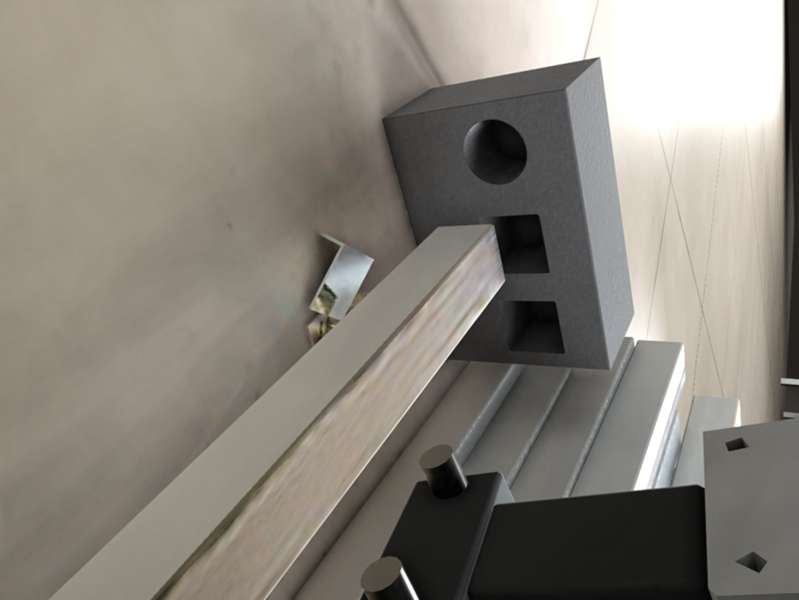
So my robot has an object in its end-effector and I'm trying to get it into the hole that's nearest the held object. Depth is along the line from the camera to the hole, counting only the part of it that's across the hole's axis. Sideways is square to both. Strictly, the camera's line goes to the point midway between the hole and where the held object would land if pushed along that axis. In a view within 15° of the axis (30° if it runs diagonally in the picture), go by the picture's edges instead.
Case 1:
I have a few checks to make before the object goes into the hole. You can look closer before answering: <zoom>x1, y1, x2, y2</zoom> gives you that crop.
<zoom>360, 130, 610, 380</zoom>
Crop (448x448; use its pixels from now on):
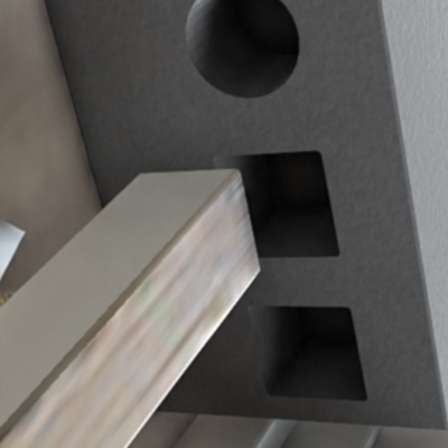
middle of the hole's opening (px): [276, 206]
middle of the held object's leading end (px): [198, 223]
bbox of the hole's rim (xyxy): [212, 150, 340, 258]
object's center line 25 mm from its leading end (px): [147, 280]
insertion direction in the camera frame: [0.47, -0.50, 0.73]
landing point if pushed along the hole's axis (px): [249, 165]
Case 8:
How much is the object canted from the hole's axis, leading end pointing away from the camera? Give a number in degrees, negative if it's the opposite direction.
1.2
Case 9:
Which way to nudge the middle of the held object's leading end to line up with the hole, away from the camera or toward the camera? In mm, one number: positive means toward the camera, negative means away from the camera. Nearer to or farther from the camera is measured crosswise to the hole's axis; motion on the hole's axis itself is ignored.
-4
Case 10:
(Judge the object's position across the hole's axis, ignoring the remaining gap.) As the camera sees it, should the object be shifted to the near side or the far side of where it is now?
the far side
